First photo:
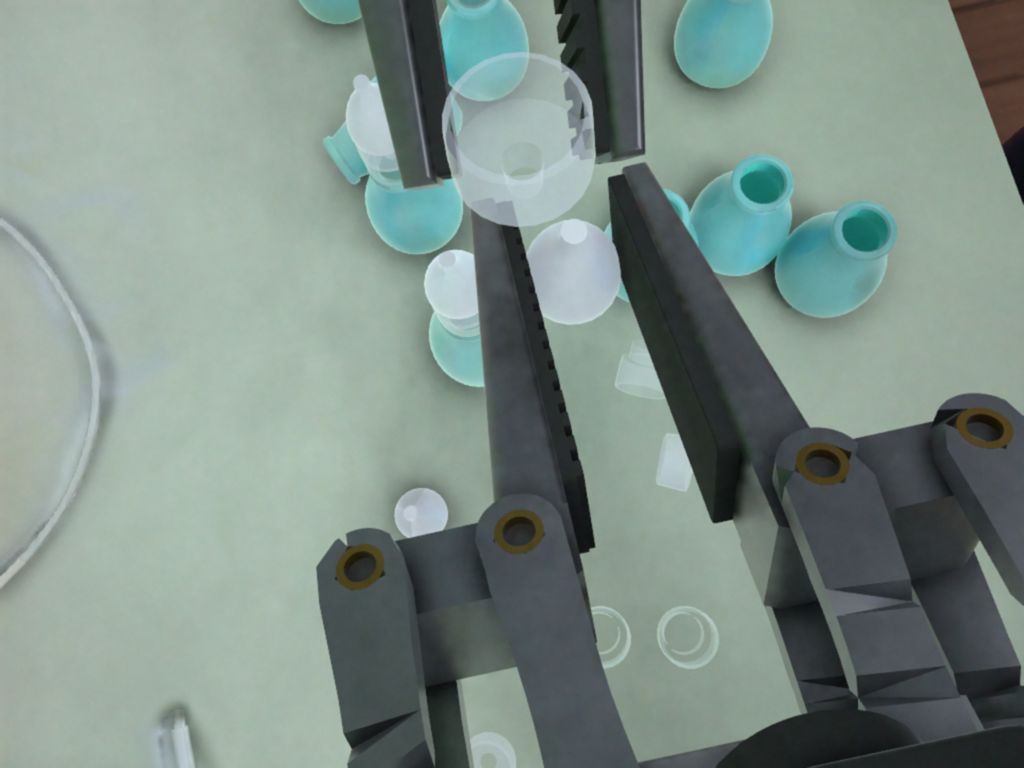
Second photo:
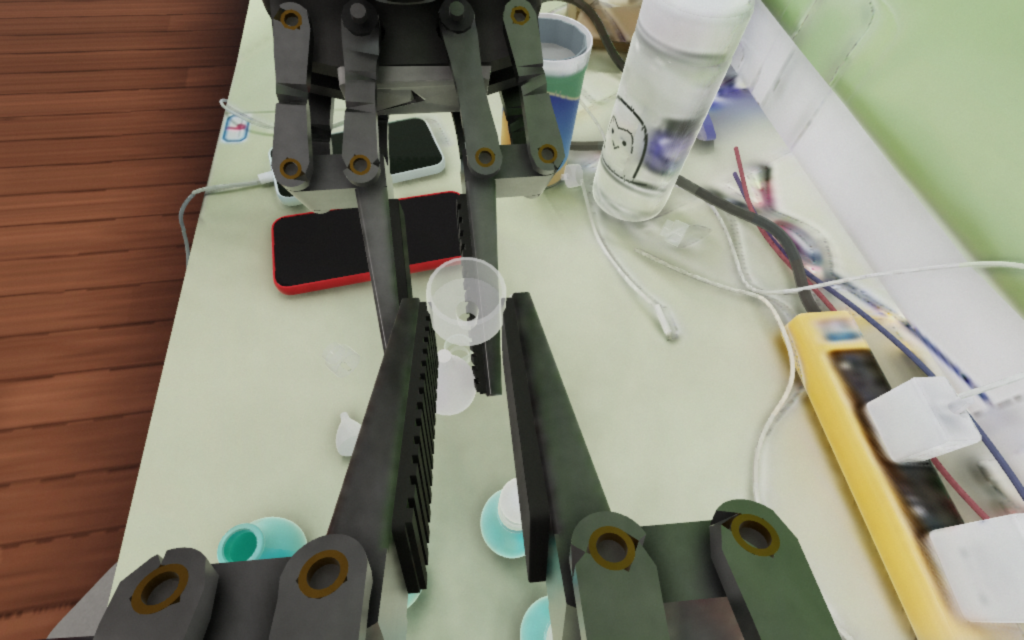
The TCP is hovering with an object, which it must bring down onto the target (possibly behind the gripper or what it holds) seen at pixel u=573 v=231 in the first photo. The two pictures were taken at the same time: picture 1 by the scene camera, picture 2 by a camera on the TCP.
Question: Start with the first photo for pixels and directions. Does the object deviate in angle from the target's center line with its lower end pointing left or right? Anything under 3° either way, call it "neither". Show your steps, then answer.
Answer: Lower end at (524, 183)
10 mm back along its center line: (520, 145)
If it were straight, that would be at (521, 151)
The difference has a component of 1.1 px left
At about 7.46 px/mm, that's 1.1 / 7.46 = 0.1 mm
Its top leans asin(0.1 / 10) = 1° that way, so its lower end points right
Answer: neither

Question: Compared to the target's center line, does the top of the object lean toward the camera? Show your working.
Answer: Lower end at (524, 183)
10 mm back along its center line: (520, 145)
If it were straight, that would be at (521, 151)
The difference has a component of 5.6 px away from the camera
At about 6.94 px/mm, that's 5.6 / 6.94 = 0.8 mm
Its top leans asin(0.8 / 10) = 5° that way, so its lower end points toward the camera
Answer: no

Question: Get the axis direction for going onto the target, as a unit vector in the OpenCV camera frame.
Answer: [0.06, 0.18, 0.98]

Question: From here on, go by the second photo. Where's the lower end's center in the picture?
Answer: (467, 321)

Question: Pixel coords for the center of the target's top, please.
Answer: (443, 355)

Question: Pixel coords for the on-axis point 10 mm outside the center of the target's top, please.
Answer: (441, 340)

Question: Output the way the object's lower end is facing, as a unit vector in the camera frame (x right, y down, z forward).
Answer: [-0.07, 0.45, 0.89]

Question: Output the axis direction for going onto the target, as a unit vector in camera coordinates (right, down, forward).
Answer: [-0.06, 0.52, 0.85]

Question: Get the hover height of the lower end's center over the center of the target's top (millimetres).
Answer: 20.9 mm

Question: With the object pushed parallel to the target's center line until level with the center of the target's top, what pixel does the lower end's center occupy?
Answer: (468, 356)

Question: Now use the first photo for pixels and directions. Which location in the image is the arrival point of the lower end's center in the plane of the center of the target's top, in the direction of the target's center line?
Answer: (530, 235)
